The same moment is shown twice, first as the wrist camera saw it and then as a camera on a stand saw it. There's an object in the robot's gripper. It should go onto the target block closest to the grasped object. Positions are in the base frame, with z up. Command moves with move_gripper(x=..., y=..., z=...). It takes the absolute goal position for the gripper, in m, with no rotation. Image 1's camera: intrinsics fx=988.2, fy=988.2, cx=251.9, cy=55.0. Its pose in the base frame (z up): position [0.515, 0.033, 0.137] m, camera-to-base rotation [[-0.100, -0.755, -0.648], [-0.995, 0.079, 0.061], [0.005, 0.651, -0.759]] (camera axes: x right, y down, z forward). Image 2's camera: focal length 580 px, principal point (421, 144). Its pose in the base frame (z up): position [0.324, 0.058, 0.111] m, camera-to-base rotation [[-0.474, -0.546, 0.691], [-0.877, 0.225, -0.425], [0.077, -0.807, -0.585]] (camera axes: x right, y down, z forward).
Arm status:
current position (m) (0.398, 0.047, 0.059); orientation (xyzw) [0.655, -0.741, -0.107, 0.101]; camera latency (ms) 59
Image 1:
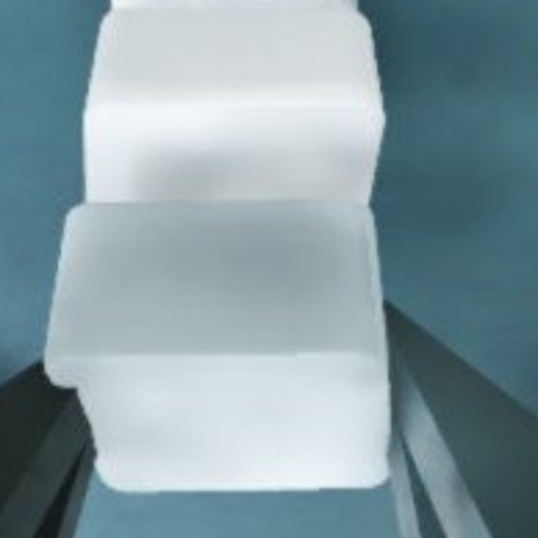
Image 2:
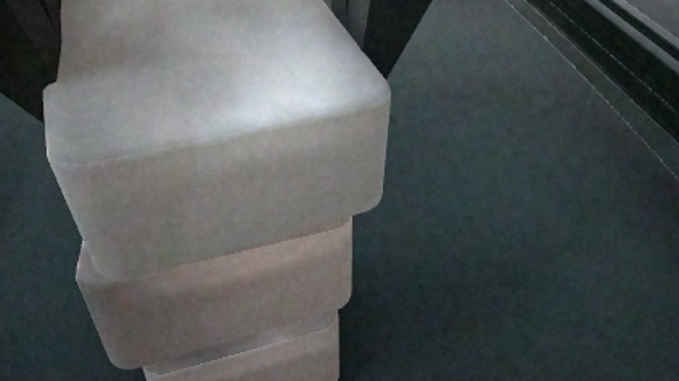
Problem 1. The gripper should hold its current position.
move_gripper(x=0.398, y=0.047, z=0.059)

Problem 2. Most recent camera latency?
59 ms
